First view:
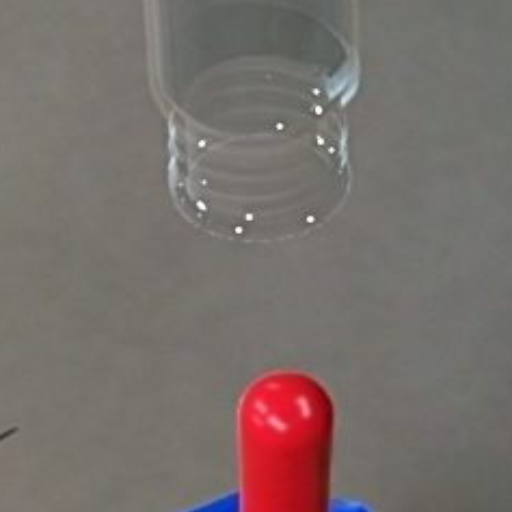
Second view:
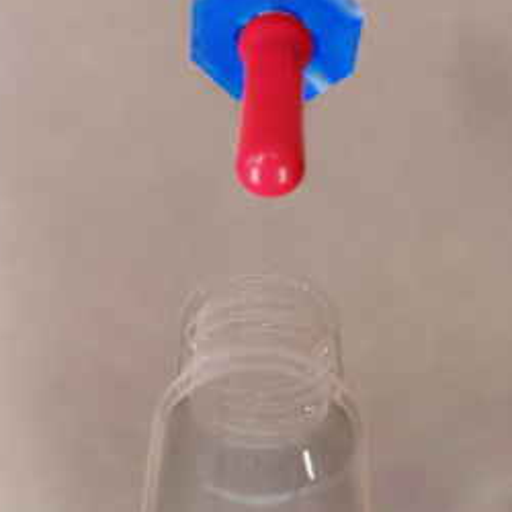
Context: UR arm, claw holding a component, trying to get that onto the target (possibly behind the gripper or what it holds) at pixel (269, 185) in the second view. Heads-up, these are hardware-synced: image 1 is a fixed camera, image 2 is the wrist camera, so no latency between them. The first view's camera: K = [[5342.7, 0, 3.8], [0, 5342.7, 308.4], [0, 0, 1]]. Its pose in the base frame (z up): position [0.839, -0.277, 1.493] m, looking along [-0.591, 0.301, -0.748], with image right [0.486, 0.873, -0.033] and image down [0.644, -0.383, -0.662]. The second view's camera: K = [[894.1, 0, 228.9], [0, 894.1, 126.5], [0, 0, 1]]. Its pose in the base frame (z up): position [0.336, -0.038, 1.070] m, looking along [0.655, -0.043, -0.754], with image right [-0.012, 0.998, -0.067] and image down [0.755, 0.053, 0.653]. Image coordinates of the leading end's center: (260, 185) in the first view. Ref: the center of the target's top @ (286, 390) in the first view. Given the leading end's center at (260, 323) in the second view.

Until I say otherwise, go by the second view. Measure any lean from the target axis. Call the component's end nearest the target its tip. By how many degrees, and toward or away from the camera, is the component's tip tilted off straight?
7 degrees, away from the camera.
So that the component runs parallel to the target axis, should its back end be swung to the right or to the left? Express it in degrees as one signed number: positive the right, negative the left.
-1
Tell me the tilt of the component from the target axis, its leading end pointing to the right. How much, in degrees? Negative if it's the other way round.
-1
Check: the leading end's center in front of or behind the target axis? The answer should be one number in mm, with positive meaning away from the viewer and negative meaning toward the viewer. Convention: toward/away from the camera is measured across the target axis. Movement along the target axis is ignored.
-6.2
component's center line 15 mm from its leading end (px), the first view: (255, 95)
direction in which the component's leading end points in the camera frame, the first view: [0.07, 0.74, 0.67]
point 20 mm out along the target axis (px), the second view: (265, 273)
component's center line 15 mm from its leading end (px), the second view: (258, 409)
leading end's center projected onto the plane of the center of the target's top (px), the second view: (268, 159)
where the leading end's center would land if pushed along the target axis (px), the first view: (259, 361)
